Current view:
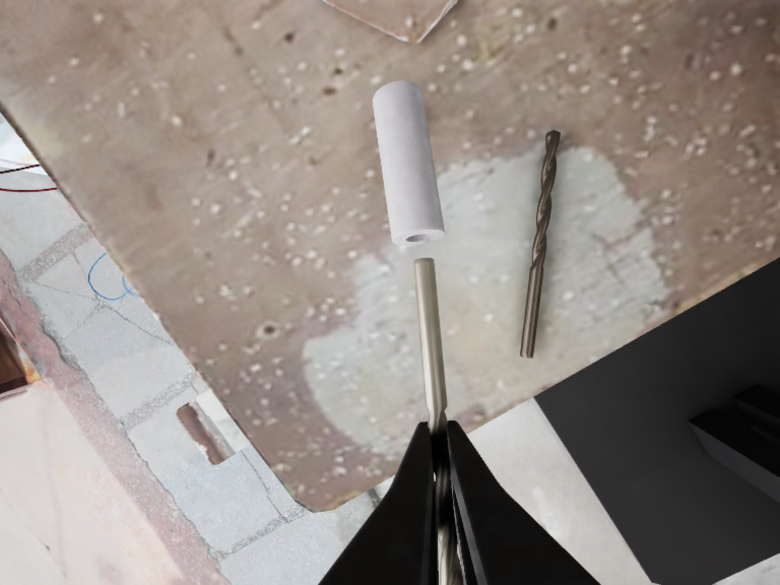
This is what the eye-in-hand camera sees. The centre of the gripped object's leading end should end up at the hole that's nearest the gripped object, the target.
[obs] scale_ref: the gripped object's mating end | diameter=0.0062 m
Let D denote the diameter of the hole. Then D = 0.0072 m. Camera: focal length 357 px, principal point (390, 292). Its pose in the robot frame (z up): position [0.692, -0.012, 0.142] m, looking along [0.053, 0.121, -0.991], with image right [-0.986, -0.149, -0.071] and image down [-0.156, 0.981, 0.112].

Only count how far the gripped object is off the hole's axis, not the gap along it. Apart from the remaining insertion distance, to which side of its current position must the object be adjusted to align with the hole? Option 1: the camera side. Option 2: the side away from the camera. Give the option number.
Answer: 1
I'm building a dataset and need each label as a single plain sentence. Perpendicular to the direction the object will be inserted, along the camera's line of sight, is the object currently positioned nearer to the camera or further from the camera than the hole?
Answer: It is positioned further from the camera.
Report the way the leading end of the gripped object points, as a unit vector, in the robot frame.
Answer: [0.23, -0.93, -0.27]
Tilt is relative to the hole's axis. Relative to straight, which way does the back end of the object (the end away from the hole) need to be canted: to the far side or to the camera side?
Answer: Far side
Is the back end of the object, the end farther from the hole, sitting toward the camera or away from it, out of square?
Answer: Toward the camera
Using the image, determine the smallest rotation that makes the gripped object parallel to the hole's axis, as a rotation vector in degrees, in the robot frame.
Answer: [-2, -1, 3]
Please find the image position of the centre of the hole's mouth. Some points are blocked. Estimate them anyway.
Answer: (418, 238)
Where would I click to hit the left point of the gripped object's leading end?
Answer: (413, 261)
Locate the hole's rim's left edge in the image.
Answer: (405, 240)
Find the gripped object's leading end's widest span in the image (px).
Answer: 21
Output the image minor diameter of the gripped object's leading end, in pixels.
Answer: 5
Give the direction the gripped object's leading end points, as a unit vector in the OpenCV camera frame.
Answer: [-0.07, -0.98, 0.17]
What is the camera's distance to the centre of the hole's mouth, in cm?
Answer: 10.4 cm
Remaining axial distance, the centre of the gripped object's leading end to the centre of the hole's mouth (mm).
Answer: 5.8 mm
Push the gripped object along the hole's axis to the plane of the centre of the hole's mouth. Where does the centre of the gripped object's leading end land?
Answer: (420, 241)
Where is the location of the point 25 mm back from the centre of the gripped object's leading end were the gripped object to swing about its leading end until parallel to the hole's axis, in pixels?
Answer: (436, 345)
